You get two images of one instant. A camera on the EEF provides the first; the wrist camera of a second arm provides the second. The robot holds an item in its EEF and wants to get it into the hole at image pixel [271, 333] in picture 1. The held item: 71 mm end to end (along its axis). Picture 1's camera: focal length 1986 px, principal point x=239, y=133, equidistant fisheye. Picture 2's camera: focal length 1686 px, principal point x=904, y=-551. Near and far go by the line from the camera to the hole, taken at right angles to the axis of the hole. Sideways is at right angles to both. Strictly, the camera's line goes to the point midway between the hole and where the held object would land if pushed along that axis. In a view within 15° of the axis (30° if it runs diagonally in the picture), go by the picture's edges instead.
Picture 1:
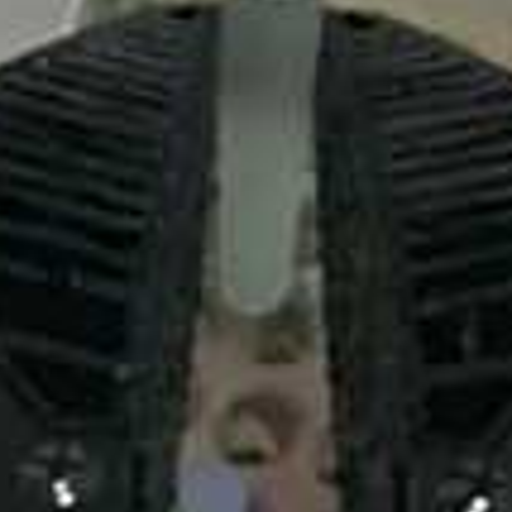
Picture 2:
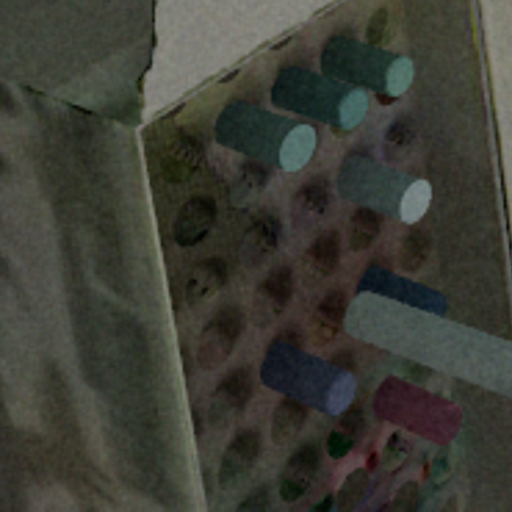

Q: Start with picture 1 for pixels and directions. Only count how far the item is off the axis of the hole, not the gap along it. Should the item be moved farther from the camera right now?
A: Yes
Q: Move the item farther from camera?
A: Yes
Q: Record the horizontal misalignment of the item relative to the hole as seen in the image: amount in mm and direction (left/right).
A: 2 mm left
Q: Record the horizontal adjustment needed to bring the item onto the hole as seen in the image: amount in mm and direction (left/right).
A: 2 mm right
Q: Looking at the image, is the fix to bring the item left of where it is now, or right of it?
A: The fix is to bring it right.
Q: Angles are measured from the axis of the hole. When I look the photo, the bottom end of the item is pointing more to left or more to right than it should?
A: left
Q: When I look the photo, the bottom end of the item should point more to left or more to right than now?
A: right
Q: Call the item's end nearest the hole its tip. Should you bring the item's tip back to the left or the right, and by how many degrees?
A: The right, 2°
